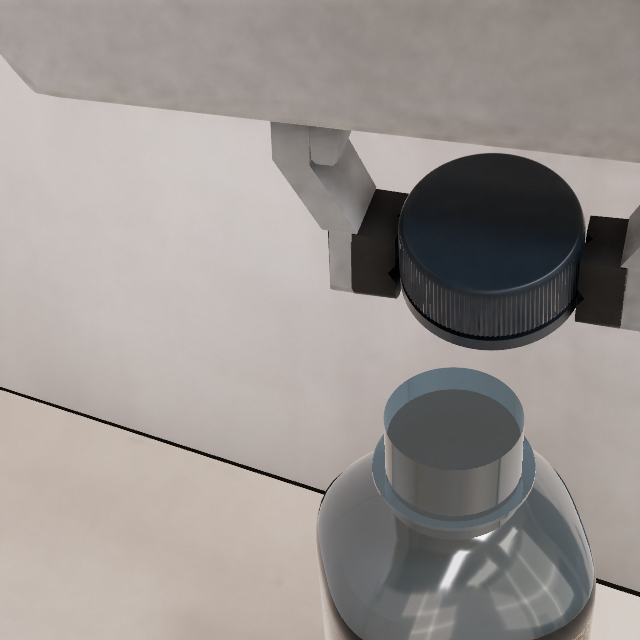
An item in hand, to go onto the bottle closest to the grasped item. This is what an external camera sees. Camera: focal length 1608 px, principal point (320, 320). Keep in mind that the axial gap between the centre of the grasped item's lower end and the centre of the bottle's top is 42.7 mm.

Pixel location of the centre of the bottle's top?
(453, 417)
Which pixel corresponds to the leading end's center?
(491, 275)
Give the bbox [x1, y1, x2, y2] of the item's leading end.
[400, 205, 583, 350]
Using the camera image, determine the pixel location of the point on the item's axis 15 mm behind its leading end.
(491, 231)
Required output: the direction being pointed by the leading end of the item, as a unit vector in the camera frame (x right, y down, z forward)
[0.09, 0.59, 0.80]
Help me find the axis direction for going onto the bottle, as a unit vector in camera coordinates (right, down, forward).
[0.06, 0.72, 0.69]
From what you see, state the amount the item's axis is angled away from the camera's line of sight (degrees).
38°
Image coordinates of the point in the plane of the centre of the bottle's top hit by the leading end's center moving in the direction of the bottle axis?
(488, 412)
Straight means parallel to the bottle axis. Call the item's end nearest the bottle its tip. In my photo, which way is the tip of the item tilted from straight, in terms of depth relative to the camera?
Away from the camera
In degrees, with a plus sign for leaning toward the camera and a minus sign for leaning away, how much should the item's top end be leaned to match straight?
-10°
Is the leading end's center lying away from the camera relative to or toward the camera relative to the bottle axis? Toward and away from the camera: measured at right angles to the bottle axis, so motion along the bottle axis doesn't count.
away
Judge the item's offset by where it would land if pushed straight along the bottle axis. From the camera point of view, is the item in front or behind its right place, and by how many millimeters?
Behind, 1.8 mm
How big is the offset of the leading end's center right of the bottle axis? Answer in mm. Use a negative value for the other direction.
8.0
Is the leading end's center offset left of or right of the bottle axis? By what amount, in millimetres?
right, 8.0 mm
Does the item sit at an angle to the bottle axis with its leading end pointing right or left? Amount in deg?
right, 1°
